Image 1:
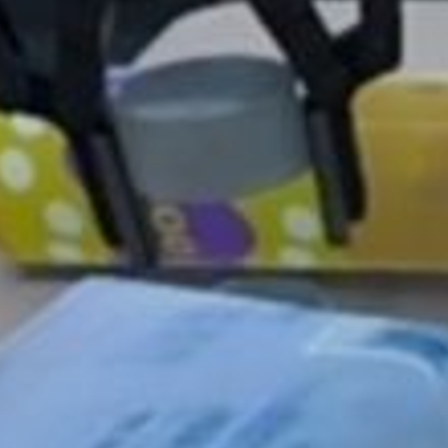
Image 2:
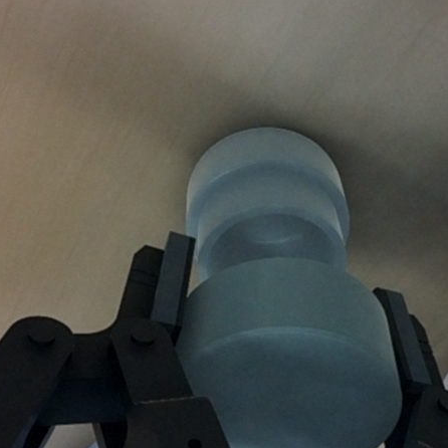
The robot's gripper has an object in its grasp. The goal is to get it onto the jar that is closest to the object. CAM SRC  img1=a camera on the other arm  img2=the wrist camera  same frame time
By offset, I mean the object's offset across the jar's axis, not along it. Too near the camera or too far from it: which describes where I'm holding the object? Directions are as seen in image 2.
Too near the camera.
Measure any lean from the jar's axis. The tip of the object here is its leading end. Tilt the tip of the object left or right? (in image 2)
Left
